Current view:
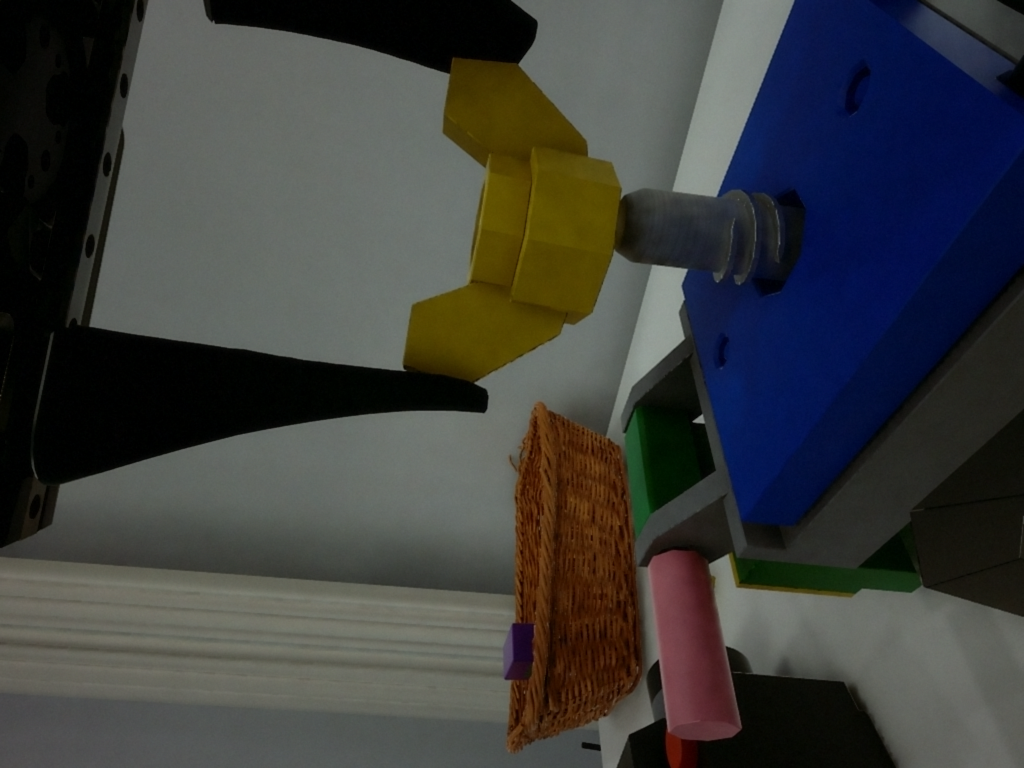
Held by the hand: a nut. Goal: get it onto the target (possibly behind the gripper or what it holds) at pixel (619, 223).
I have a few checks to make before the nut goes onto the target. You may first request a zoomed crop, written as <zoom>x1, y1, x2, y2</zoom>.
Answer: <zoom>400, 130, 680, 410</zoom>
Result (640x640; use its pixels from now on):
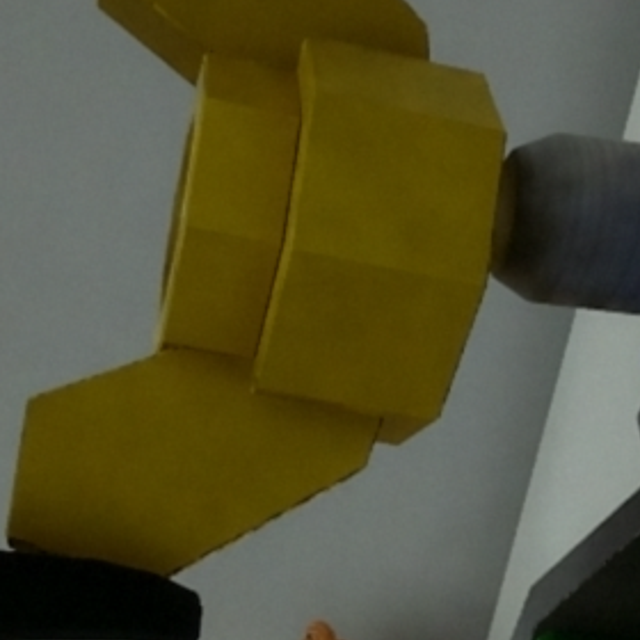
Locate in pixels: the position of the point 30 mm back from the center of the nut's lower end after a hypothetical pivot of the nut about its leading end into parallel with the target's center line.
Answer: (143, 231)
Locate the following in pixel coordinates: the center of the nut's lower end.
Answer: (444, 268)
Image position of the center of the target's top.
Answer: (501, 213)
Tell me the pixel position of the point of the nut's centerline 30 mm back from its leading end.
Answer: (146, 209)
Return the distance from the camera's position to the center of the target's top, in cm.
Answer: 13.9 cm
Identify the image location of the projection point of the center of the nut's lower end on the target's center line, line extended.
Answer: (459, 208)
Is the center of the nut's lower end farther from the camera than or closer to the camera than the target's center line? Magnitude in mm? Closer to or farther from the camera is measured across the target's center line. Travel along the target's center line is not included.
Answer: Farther, 3.3 mm
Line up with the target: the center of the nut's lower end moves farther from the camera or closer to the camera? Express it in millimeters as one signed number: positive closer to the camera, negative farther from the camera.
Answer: 3.3
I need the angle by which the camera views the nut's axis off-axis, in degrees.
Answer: 76.6°
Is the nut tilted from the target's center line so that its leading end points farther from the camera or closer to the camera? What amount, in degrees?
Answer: Farther, 4.0°
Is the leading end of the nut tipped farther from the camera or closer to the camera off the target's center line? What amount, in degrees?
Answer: Farther, 4.0°
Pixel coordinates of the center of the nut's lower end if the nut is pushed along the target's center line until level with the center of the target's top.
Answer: (485, 273)
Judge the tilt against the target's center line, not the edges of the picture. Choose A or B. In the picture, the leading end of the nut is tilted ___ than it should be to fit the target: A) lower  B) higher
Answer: A
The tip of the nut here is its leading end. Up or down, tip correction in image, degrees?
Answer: Up 4.0°
